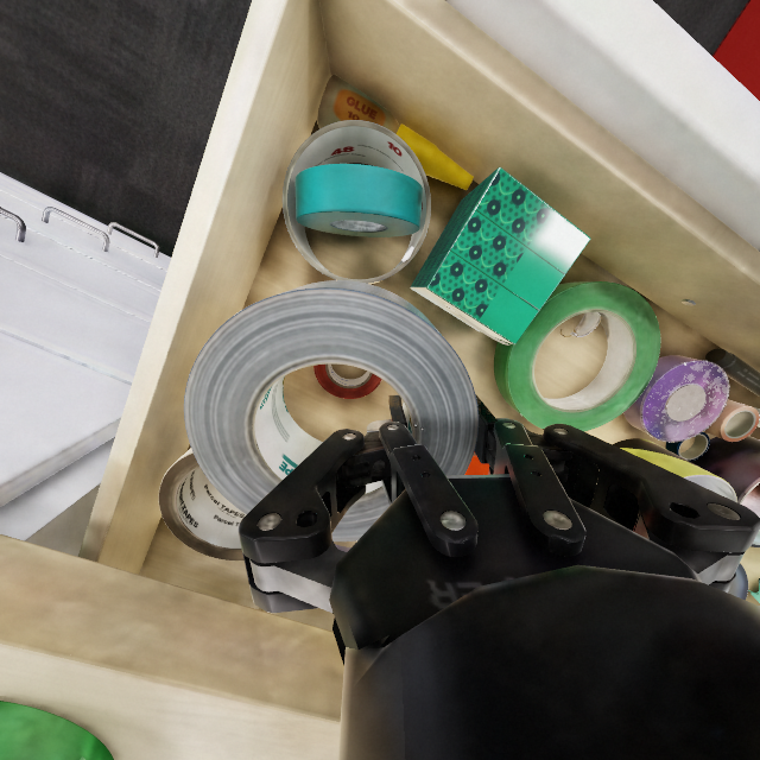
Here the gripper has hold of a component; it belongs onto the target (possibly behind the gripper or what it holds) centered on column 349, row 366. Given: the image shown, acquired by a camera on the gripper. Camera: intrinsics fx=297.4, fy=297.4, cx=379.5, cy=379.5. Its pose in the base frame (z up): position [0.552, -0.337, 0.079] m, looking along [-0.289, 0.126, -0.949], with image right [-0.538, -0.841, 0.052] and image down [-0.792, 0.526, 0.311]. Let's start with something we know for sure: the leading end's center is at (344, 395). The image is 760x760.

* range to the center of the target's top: 22.3 cm
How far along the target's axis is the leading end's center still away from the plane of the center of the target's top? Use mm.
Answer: Can't tell exactly at this size: about 22 to 45 mm. A closer look would help.
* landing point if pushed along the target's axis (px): (347, 377)
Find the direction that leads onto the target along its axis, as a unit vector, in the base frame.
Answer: [0.00, 0.00, -1.00]
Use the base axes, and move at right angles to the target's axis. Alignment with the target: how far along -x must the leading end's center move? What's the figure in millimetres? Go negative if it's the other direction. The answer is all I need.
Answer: -6
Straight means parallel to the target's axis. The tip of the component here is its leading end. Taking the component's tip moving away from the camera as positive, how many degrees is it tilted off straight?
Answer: -4°
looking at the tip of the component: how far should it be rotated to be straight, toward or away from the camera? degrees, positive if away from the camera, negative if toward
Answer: +4°
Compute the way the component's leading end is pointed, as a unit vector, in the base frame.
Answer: [0.04, -0.07, -1.00]
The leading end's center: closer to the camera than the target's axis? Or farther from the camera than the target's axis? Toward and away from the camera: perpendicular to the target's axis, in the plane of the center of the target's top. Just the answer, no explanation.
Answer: farther
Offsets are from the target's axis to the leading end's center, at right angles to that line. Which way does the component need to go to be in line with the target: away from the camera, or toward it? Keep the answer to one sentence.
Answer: It needs to go toward the camera.
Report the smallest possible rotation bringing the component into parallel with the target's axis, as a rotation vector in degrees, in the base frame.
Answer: [4, 2, 0]
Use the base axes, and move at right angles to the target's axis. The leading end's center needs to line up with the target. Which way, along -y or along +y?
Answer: -y
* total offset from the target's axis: 9 mm
